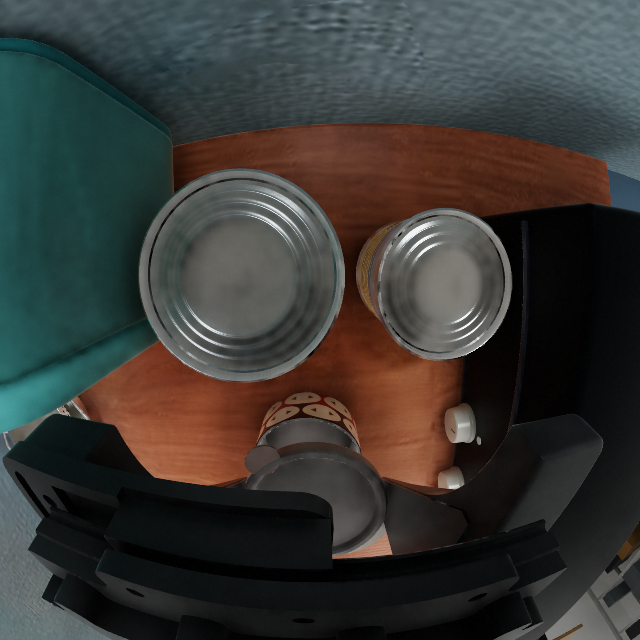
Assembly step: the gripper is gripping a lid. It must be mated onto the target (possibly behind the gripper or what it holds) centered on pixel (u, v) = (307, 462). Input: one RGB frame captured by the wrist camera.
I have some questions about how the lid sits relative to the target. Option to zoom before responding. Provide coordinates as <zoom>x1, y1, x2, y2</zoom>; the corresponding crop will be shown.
<zoom>190, 330, 460, 600</zoom>
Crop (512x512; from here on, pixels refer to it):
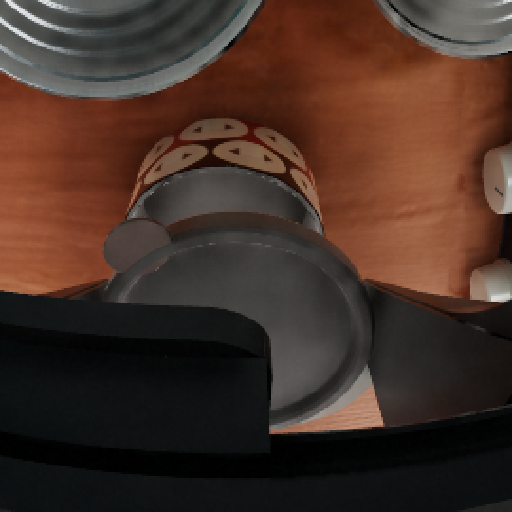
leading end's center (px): (236, 324)
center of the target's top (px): (223, 251)
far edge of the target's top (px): (221, 321)
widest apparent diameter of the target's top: 205 px
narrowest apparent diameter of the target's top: 154 px
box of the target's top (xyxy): [121, 164, 326, 320]
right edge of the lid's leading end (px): (368, 322)
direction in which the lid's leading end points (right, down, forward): [0.00, -0.06, 1.00]
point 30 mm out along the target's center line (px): (220, 319)
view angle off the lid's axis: 37°
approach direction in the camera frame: [-0.01, -0.22, 0.97]
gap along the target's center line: 37 mm
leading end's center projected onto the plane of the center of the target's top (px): (237, 238)
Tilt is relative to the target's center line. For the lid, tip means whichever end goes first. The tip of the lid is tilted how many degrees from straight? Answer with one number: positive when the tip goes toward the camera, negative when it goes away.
-9°
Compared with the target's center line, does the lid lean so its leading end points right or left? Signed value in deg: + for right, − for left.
0
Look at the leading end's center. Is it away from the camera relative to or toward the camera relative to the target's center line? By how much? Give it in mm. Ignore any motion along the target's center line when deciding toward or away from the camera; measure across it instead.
toward, 5 mm
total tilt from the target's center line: 9°
